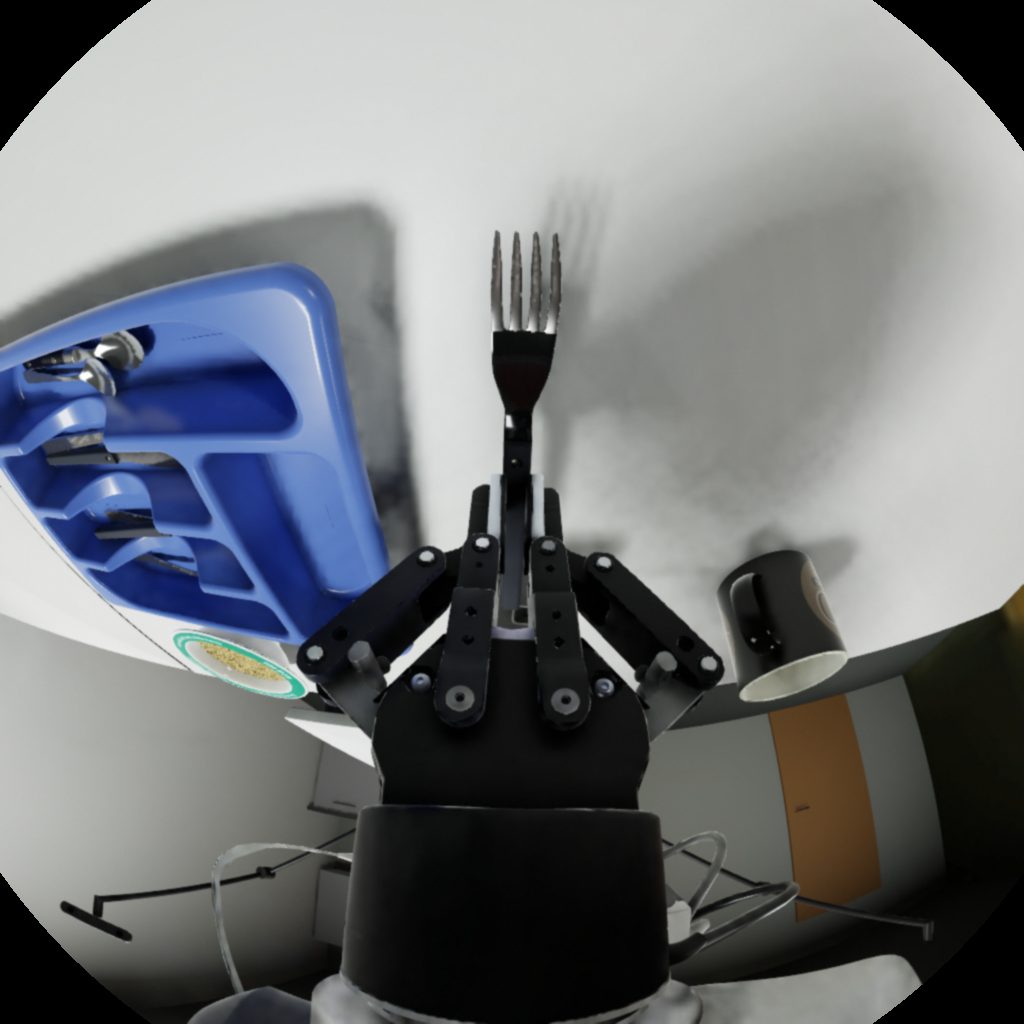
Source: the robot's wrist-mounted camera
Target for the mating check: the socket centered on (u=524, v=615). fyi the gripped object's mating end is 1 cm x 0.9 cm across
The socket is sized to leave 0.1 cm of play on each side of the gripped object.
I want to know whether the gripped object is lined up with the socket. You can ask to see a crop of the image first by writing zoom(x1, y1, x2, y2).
zoom(450, 540, 550, 640)
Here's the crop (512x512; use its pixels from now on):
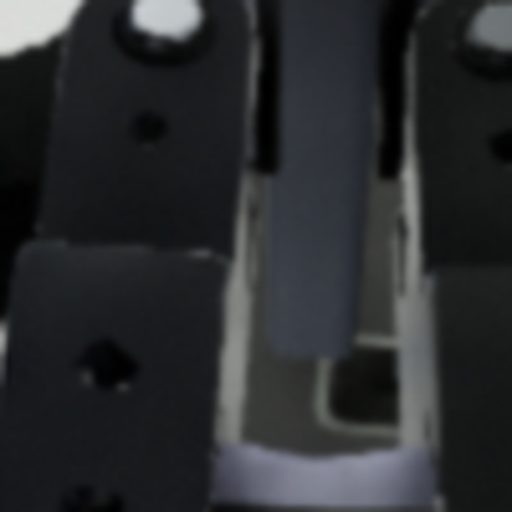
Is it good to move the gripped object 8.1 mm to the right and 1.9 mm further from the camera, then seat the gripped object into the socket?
No. Swing the gripped object's rear end 4.1 deg nearer to the camera, pivoting on its leading end. Then make that move, and slide it straight in.
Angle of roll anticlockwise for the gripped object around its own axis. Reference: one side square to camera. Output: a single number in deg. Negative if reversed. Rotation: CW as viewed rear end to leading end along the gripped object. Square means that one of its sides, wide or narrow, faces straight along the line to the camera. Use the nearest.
-2.5
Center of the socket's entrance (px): (379, 385)
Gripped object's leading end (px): (313, 329)
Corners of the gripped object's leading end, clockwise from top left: (272, 294), (359, 301), (354, 363), (265, 356)
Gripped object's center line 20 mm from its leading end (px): (317, 219)
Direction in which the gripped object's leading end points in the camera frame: [-0.03, 0.73, 0.68]
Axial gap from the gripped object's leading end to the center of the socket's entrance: 15.0 mm
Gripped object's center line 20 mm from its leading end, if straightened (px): (317, 230)
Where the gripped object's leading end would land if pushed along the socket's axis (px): (309, 394)
